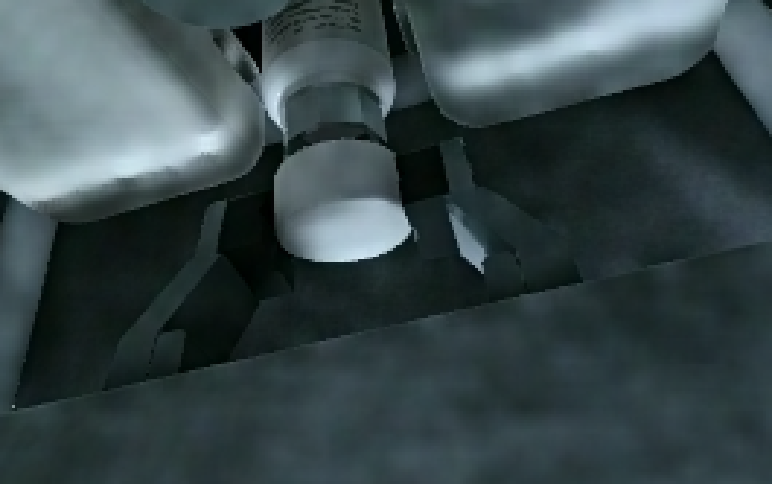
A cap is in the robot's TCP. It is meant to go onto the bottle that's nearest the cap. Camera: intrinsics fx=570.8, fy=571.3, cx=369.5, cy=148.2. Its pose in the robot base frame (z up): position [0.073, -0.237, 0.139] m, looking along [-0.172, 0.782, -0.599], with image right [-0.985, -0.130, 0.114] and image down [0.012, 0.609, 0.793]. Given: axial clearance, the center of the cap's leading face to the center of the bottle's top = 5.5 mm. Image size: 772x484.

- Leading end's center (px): x=340, y=178
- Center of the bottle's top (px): x=335, y=154
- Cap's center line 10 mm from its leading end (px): x=344, y=216
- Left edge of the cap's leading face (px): x=274, y=184
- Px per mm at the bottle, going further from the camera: 2.6
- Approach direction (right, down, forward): [-0.11, -0.79, 0.60]
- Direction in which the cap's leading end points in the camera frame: [-0.12, -0.80, 0.58]
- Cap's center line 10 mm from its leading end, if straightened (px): x=343, y=216
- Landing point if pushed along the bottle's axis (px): x=338, y=158
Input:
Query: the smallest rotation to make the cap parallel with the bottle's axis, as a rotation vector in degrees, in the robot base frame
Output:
[1, 0, 0]
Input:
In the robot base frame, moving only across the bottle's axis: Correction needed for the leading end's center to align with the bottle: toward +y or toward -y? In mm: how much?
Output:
-y, 1.7 mm
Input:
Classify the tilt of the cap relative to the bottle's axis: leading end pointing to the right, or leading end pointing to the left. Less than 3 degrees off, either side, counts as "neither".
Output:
neither
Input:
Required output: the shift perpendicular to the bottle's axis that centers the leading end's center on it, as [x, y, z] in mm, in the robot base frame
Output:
[0.8, -1.7, 0.0]
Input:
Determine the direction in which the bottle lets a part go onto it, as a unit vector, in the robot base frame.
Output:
[0.00, 0.00, -1.00]
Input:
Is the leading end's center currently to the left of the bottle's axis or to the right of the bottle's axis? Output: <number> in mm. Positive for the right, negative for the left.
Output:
+0.5
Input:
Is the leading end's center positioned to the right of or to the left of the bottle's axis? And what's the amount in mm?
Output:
Right, 0.5 mm
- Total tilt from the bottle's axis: 1 degree
